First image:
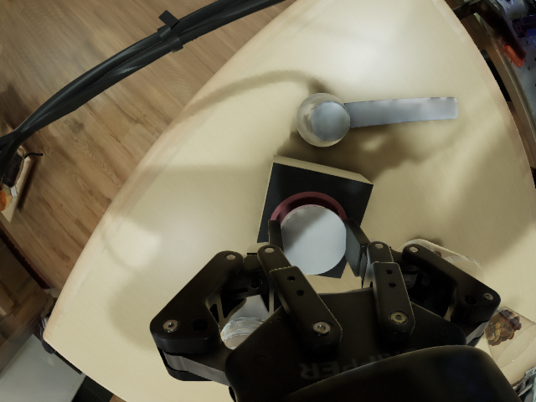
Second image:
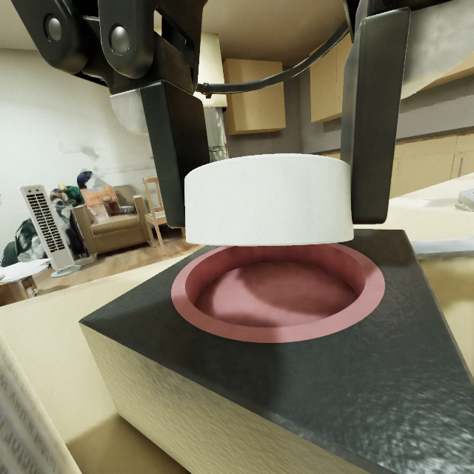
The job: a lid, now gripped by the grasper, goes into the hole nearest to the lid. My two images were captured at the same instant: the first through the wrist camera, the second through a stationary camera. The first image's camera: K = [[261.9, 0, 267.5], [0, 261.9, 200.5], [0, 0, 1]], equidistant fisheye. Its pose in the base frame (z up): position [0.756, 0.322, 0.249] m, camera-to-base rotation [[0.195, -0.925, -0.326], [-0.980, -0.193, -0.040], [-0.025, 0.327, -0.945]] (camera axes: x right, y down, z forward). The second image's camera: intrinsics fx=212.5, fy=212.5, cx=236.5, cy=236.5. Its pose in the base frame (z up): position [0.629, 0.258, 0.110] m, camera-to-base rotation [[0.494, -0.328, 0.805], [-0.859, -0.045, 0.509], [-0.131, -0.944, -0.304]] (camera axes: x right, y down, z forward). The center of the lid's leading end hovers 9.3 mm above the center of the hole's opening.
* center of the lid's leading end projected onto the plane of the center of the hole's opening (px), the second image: (268, 268)
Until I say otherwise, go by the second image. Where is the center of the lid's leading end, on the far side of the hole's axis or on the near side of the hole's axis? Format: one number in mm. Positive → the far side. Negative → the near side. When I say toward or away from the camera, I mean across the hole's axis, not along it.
0
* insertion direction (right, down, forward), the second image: [0.13, 0.94, 0.30]
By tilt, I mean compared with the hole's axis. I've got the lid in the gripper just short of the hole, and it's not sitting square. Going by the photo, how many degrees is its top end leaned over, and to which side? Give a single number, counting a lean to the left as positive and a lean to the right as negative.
-4°
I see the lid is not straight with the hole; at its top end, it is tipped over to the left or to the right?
It is tipped to the right.
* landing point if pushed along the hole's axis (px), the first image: (308, 230)
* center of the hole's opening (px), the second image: (268, 267)
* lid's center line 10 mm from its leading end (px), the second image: (264, 203)
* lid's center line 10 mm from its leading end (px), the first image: (312, 239)
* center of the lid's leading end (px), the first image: (310, 236)
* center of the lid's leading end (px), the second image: (265, 239)
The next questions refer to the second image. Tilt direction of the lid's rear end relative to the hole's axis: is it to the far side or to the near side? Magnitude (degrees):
far side, 16°
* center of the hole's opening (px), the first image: (308, 230)
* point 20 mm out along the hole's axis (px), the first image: (312, 243)
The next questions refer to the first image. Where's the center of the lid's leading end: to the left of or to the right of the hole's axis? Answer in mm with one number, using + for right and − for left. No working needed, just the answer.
0
